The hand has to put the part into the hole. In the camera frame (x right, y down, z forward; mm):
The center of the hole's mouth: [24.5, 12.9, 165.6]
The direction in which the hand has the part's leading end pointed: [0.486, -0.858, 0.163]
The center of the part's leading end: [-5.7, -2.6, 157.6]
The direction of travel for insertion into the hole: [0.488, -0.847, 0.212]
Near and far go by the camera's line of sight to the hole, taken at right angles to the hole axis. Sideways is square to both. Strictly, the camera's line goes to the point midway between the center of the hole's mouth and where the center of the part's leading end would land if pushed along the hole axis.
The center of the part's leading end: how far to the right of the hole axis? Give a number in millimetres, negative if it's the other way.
-33.4
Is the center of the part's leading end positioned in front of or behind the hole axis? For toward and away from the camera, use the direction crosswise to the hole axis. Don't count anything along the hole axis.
in front
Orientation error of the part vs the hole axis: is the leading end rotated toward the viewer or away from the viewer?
toward
